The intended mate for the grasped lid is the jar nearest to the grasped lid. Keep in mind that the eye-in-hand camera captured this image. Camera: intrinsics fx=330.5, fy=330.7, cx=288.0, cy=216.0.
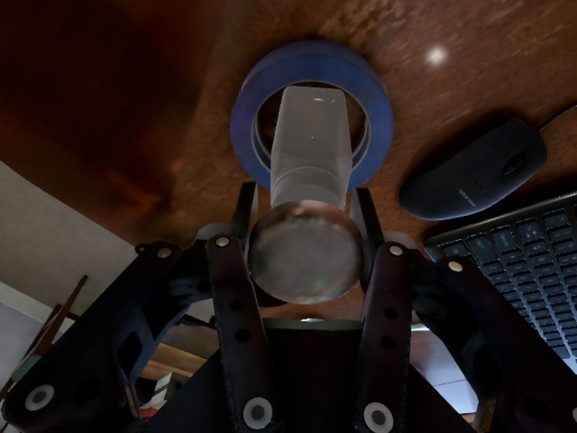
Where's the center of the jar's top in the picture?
(307, 213)

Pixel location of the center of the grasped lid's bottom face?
(305, 247)

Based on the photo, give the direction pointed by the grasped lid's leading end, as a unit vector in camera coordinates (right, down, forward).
[0.06, -0.56, 0.83]

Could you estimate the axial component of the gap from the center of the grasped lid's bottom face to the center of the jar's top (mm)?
32.2

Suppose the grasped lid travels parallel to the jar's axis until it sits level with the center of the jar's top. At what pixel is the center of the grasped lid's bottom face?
(307, 196)

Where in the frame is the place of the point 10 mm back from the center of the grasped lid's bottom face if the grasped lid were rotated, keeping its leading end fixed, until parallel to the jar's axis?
(304, 267)

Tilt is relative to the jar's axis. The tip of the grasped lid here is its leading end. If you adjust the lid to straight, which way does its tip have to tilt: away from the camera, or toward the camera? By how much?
Toward the camera, 9 degrees

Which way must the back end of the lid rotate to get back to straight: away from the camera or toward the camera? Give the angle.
Away from the camera, 9°

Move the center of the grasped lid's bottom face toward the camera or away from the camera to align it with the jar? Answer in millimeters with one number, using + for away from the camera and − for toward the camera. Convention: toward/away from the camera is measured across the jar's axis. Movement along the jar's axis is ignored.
11.3

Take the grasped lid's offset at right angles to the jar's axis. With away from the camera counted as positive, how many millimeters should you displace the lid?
11.3 mm

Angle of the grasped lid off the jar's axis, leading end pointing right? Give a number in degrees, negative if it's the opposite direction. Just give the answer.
-1

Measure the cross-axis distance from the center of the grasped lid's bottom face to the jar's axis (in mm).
11.3
